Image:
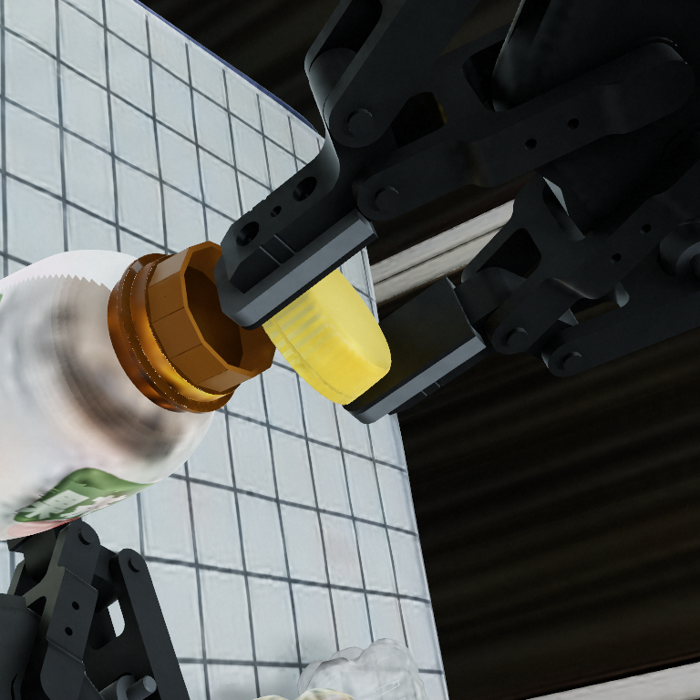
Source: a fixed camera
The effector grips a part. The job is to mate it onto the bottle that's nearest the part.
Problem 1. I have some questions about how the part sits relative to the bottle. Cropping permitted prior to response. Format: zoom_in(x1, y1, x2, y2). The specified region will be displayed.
zoom_in(90, 180, 420, 510)
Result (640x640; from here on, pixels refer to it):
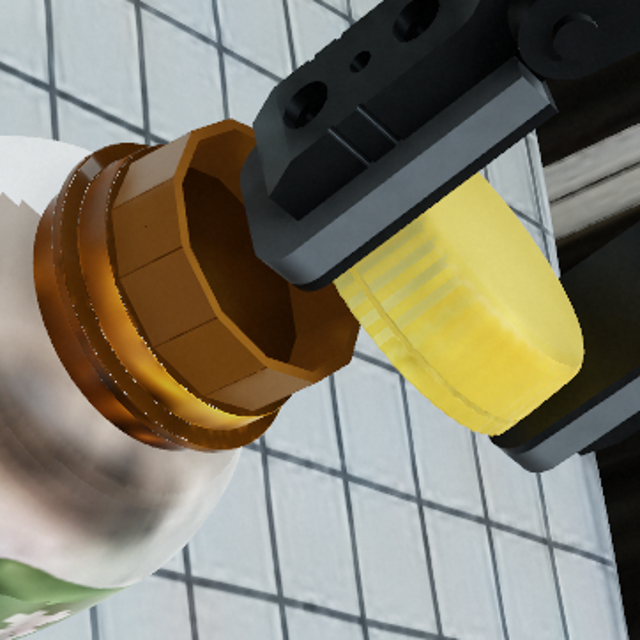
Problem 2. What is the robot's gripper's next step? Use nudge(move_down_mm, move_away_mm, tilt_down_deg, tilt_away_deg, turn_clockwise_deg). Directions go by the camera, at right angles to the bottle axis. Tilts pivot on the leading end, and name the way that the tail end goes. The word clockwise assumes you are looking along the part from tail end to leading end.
nudge(-13.0, -11.5, 12, -14, 0)
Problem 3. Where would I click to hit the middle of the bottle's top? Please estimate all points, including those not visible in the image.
(273, 248)
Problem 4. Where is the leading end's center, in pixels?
(406, 304)
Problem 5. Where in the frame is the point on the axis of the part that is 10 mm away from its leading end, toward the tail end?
(469, 257)
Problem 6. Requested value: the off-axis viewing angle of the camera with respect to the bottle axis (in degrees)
57°
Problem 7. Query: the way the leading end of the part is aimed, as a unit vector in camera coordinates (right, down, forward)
[-0.78, 0.57, 0.26]
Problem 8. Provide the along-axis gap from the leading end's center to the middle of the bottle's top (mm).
7 mm
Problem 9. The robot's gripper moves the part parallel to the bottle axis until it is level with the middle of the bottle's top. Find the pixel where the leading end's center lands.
(364, 323)
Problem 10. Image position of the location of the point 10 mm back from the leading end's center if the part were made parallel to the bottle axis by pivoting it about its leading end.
(471, 275)
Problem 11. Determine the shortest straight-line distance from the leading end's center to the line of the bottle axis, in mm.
17 mm
